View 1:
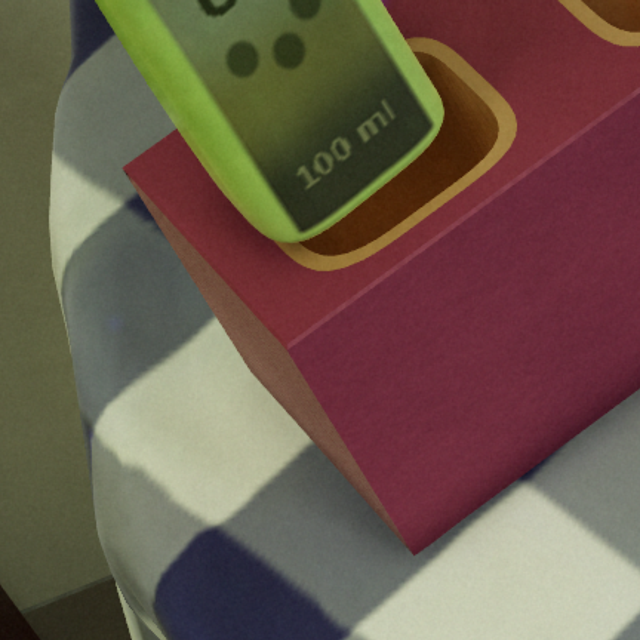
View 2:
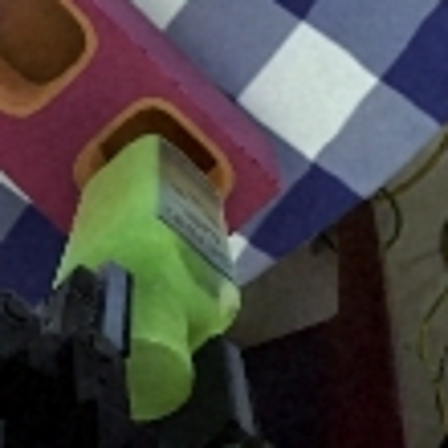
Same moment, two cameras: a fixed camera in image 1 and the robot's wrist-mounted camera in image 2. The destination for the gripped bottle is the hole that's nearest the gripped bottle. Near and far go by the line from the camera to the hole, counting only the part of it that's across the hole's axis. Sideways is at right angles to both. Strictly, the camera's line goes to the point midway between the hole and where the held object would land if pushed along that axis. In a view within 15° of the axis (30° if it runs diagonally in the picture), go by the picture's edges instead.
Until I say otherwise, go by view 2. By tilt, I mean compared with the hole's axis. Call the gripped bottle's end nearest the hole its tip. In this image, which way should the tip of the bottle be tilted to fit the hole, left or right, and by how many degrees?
Right, 4 degrees
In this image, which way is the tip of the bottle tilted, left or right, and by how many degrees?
Left, 4 degrees
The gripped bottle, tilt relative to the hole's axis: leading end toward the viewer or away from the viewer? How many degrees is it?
0°
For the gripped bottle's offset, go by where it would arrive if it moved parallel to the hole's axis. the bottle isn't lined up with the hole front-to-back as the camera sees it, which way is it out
back, away from the camera
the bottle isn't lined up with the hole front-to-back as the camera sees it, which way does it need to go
forward, toward the camera
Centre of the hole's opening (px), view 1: (372, 151)
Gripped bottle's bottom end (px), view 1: (328, 142)
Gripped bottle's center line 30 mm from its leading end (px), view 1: (253, 32)
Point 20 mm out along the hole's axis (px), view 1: (327, 73)
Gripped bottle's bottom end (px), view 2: (151, 199)
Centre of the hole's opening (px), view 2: (153, 175)
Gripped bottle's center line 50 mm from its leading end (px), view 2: (148, 261)
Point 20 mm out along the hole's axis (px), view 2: (148, 194)
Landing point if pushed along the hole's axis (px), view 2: (151, 196)
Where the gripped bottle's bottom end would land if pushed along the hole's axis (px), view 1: (334, 153)
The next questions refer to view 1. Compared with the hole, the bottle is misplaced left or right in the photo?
Left
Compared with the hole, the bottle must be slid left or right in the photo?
Right
